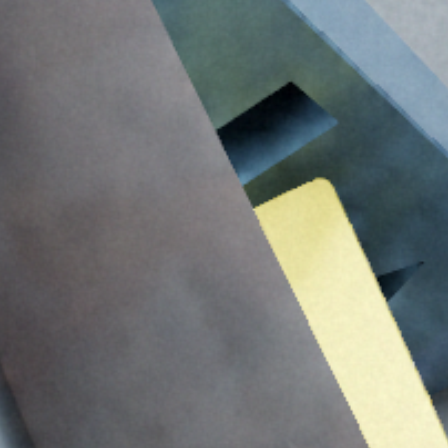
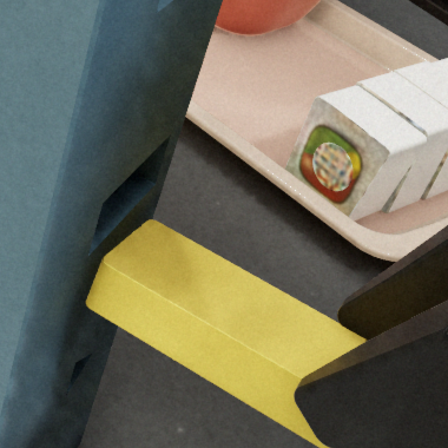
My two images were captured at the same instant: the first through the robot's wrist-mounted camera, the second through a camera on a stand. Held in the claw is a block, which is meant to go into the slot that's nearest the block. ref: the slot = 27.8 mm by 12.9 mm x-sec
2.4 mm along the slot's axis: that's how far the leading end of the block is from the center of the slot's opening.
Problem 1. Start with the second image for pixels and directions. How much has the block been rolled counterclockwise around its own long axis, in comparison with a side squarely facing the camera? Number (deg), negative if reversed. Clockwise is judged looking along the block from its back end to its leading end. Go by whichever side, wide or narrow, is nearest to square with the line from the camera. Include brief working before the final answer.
Across its leading end, its midline runs from (108, 279) to (125, 236)
Square to the camera, that would run from (104, 280) to (129, 235)
So it's rolled about 30° counterclockwise
So: 30

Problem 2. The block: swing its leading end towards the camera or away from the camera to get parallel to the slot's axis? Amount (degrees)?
0°

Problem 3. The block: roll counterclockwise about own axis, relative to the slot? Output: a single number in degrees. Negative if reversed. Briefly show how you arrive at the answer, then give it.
Across its leading end, its midline runs from (108, 279) to (125, 236)
Matched to the slot, that would run from (111, 276) to (123, 239)
So it's rolled about 14° clockwise
So: -14

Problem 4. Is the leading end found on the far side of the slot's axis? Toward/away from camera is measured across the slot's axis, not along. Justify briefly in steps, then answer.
The second image: leading end at (117, 258), slot at (131, 193)
The first image: leading end at (245, 231), slot at (219, 165)
Let g be the gap along the axis, d the offset away from the second image's camera, and s the offset downward in the second image
s ≈ 12.0 mm
In the second image it looks 3.4 mm out along the axis: 0.97 g + 0.24 d - 0.01 s = 3.4
In the first image it looks -0.2 mm across the axis (right is positive): 0.92 d - 0.38 s = -0.2
Solving: g = 2.5 mm, d = 4.7 mm
So: yes

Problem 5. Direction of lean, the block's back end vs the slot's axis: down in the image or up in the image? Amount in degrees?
down, 1°

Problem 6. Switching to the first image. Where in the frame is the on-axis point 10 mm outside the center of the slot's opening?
(248, 233)

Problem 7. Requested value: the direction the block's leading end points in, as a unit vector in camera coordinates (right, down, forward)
[-0.34, -0.76, 0.55]

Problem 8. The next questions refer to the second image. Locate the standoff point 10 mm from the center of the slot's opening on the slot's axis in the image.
(177, 217)

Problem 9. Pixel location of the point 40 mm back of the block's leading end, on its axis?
(308, 368)

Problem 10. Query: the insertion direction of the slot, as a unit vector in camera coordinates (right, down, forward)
[-0.85, -0.43, 0.31]

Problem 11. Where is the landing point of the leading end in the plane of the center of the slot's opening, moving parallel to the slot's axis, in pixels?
(106, 252)

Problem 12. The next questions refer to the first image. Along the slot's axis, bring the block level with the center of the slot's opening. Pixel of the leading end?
(239, 216)

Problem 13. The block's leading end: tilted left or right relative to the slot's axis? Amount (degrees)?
right, 1°

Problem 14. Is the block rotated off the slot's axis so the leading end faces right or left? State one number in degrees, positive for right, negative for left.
1
